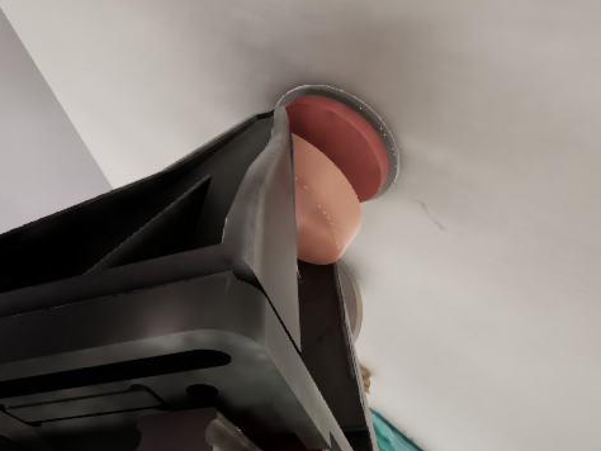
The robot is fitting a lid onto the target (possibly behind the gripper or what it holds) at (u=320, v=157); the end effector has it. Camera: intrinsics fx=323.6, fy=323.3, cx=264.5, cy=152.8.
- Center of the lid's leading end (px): (294, 187)
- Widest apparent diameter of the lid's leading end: 149 px
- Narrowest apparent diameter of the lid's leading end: 75 px
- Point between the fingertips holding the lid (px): (274, 188)
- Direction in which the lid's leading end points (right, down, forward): [0.62, -0.60, 0.51]
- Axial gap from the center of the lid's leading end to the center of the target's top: 13.2 mm
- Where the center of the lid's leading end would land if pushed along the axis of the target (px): (313, 165)
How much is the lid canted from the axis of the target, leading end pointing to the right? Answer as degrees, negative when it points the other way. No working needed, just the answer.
1
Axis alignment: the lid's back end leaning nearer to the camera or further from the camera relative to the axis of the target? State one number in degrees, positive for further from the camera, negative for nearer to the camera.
1
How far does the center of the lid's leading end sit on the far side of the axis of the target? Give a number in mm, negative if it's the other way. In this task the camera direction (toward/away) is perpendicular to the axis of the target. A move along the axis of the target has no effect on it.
7.2
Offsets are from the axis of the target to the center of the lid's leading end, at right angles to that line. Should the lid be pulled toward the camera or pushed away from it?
pulled
